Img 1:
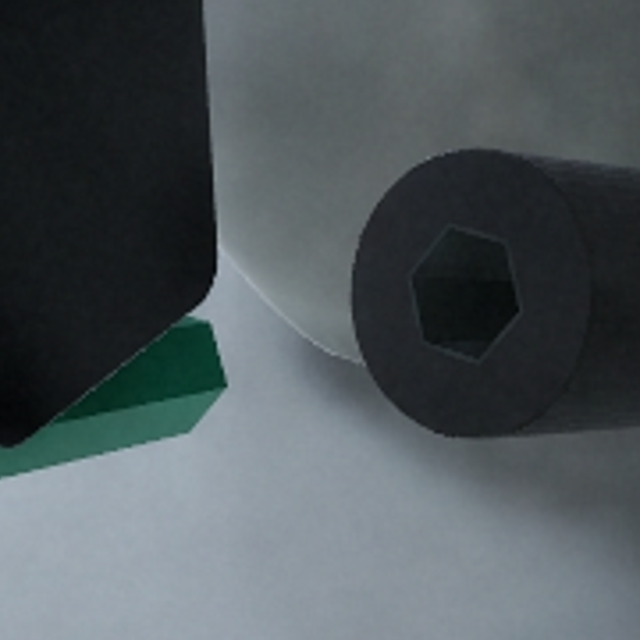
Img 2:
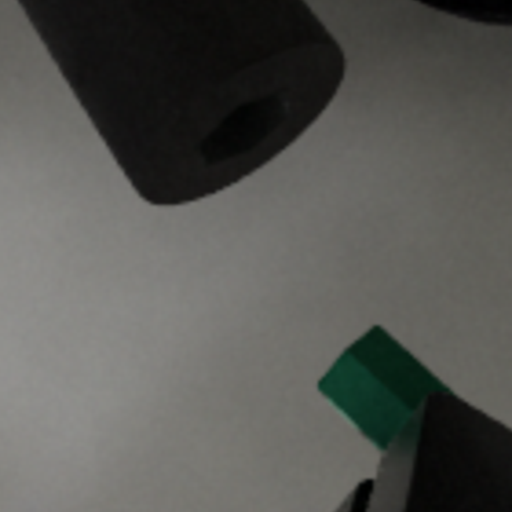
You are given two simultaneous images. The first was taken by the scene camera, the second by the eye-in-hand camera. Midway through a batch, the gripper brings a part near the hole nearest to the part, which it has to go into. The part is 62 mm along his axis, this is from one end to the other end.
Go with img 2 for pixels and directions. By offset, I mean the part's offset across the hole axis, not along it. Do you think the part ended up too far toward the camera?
No
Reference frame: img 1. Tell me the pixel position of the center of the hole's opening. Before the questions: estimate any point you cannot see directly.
[463, 293]
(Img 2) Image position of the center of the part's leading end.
[346, 358]
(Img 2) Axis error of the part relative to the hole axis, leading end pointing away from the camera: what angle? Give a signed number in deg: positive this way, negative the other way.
2
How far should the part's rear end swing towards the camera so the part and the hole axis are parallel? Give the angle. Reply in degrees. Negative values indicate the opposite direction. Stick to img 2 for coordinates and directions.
-2
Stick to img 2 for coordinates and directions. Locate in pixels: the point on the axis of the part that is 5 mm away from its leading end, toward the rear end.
[390, 398]
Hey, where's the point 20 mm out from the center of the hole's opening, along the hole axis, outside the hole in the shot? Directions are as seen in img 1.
[269, 288]
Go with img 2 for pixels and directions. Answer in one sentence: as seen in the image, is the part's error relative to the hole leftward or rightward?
Its error is leftward.
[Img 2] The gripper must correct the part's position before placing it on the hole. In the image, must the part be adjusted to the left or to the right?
To the right
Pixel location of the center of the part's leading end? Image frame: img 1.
[177, 367]
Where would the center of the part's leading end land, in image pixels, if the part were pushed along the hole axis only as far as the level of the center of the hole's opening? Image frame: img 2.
[227, 191]
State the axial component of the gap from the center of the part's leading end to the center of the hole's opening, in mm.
18.1 mm
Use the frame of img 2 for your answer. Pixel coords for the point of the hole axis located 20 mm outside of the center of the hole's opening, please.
[395, 335]
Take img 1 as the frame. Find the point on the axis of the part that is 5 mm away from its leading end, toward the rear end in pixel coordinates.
[131, 376]
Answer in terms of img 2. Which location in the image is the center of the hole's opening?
[245, 128]
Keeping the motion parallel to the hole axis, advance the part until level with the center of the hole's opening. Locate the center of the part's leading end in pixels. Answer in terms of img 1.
[353, 363]
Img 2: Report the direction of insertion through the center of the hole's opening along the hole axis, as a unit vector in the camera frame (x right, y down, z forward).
[-0.59, -0.76, 0.28]
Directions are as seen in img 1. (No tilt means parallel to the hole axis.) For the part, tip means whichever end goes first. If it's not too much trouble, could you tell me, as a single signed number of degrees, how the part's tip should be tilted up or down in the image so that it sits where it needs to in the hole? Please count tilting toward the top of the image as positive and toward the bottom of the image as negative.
-5°
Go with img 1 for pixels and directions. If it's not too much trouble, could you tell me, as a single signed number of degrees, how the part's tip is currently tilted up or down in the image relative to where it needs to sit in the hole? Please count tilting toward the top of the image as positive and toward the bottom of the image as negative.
+5°
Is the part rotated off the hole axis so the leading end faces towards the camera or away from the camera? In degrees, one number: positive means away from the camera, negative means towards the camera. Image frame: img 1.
10
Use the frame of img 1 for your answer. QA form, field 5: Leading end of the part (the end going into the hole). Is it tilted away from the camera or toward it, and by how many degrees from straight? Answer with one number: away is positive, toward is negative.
10°
